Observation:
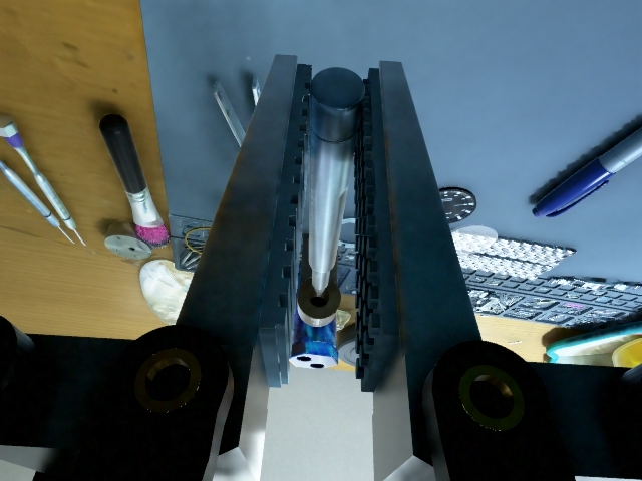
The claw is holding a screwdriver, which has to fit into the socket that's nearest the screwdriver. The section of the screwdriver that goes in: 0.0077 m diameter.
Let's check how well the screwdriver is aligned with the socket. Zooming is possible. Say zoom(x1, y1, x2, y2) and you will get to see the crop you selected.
zoom(280, 230, 390, 340)
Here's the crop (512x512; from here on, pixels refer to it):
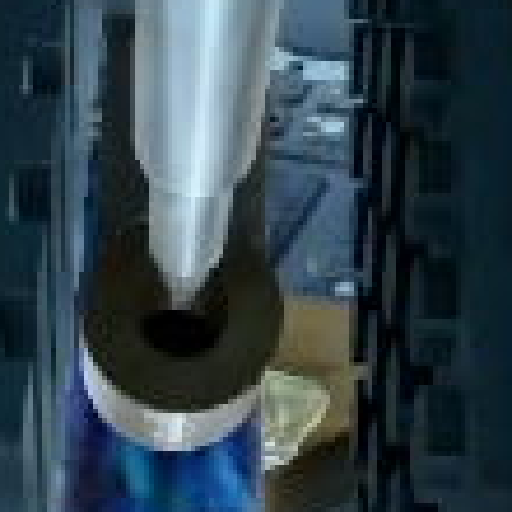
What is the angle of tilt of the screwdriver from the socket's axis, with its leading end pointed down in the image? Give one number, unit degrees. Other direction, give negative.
4
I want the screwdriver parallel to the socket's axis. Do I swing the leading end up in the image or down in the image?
up
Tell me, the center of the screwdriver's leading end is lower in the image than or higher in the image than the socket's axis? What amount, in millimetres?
higher, 1.5 mm
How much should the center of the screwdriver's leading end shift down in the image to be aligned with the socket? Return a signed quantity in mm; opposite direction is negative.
1.5
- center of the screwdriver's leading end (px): [182, 292]
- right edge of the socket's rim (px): [229, 310]
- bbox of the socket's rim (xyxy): [136, 263, 229, 356]
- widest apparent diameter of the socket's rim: 94 px
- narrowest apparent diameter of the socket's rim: 93 px
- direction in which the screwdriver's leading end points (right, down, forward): [-0.03, 0.40, 0.91]
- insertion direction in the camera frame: [-0.04, 0.33, 0.94]
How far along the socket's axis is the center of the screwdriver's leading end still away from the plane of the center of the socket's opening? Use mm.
Hard to tell when looking along the axis: about 0 to 12 mm. A look from the side would settle it.
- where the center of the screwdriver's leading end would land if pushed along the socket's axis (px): [181, 296]
